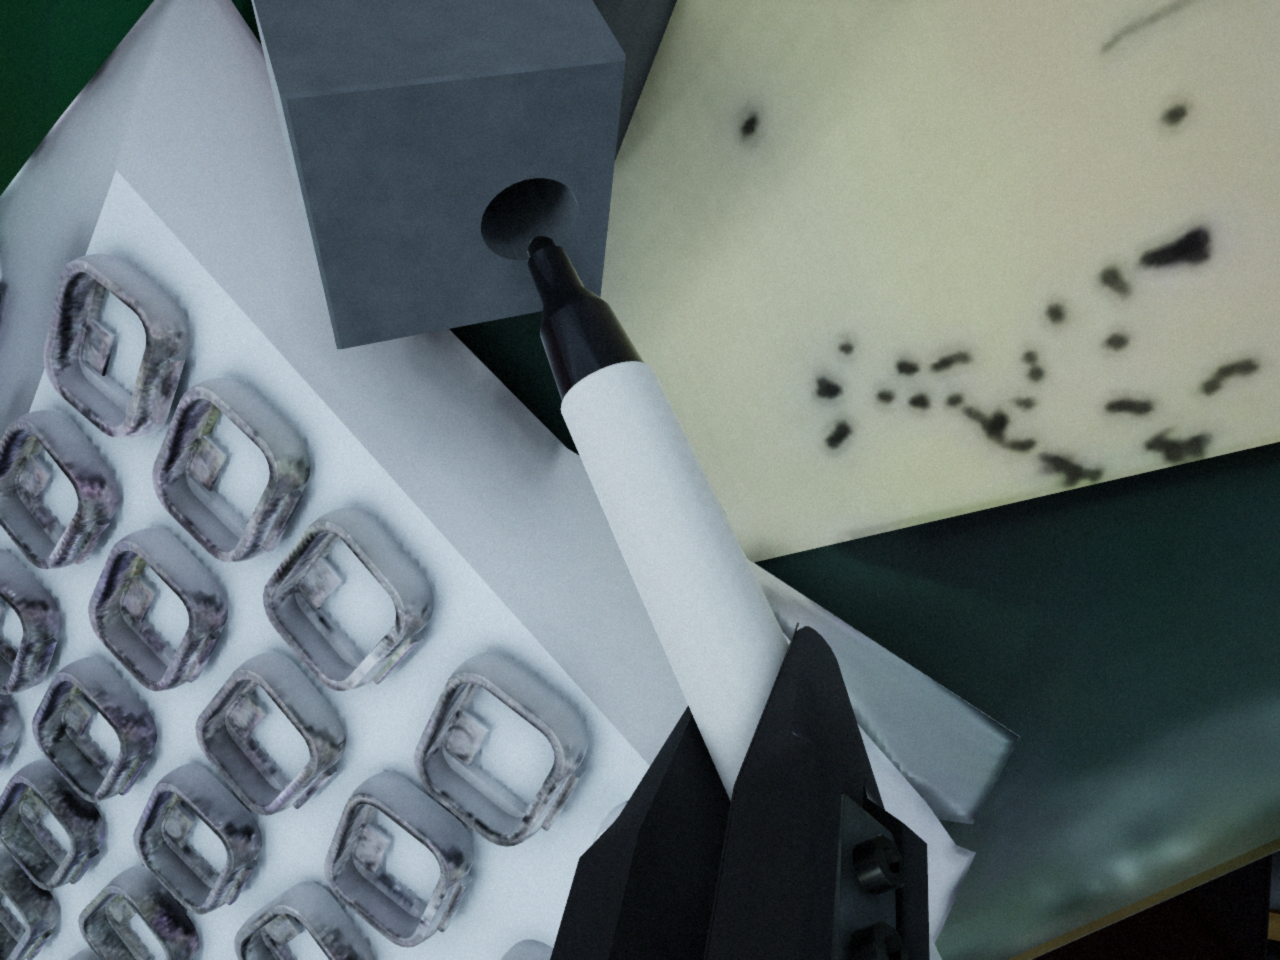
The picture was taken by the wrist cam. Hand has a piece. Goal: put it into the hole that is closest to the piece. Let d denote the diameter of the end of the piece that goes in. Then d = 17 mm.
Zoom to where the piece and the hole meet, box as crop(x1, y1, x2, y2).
crop(290, 30, 840, 580)
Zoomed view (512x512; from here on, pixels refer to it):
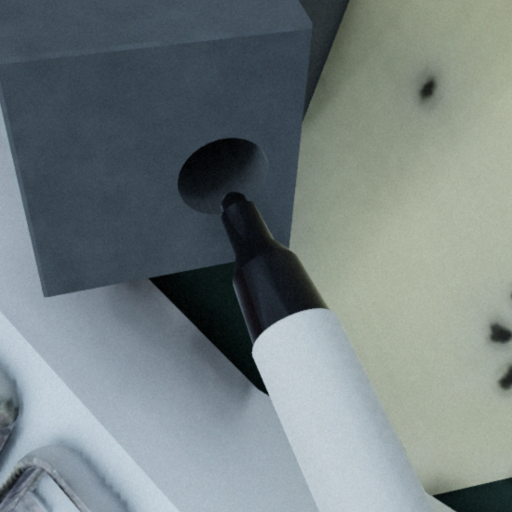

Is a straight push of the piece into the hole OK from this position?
Not yet. Tilt the piece's tail end 10.8 deg toward the camera, pivoting on its leading end. Shift the piece 3.6 mm away from the camera. Then push it straight in.
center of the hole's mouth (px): (223, 177)
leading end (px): (229, 194)
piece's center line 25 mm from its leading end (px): (279, 300)
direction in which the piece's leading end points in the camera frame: [-0.39, -0.86, 0.33]
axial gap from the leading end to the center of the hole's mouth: 8.6 mm
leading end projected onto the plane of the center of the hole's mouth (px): (216, 165)
